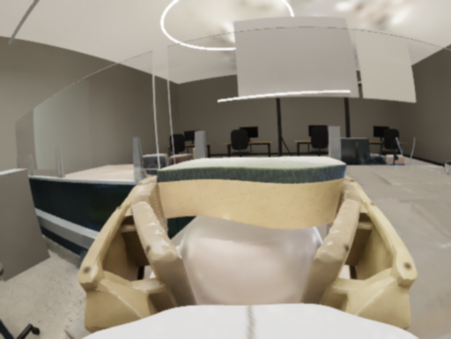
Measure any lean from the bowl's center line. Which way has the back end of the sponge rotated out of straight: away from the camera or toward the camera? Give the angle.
Away from the camera, 3°

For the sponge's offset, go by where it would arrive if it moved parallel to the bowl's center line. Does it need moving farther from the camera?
No.

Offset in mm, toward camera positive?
-8.6 mm

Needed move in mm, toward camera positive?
8.6 mm
